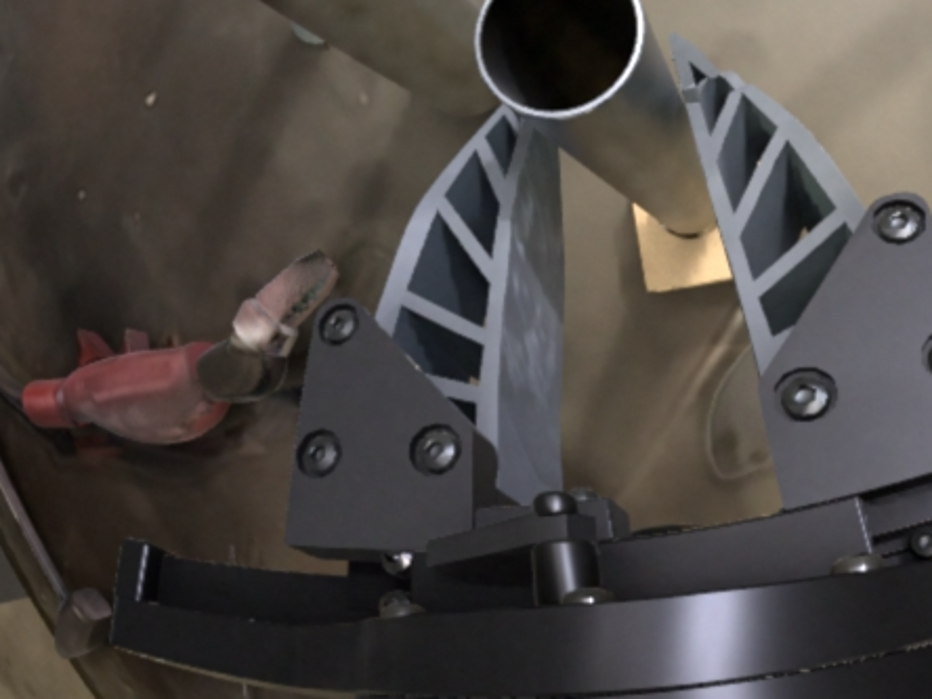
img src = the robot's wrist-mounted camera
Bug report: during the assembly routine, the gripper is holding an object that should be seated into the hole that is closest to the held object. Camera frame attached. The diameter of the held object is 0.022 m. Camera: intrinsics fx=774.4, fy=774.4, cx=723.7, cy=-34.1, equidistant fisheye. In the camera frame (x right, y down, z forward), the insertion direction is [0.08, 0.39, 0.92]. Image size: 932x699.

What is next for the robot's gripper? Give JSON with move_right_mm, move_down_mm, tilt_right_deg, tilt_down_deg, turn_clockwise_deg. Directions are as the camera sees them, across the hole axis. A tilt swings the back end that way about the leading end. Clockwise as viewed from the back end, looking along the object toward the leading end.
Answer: {"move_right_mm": 0.3, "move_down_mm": 0.1, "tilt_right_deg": -1, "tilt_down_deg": 1, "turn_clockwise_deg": 0}
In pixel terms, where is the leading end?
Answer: [687, 199]
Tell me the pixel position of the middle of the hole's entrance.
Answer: [689, 201]
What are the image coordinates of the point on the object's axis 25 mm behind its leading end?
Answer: [678, 188]
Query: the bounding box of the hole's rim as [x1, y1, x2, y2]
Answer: [651, 163, 728, 239]
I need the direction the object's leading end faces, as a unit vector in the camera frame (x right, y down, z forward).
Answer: [0.06, 0.42, 0.91]
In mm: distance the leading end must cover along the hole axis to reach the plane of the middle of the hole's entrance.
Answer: Hard to tell when looking along the axis: roughly 0 to 12 mm. A side view would settle it.
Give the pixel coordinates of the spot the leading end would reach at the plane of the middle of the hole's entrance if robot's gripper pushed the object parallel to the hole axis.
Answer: [689, 200]
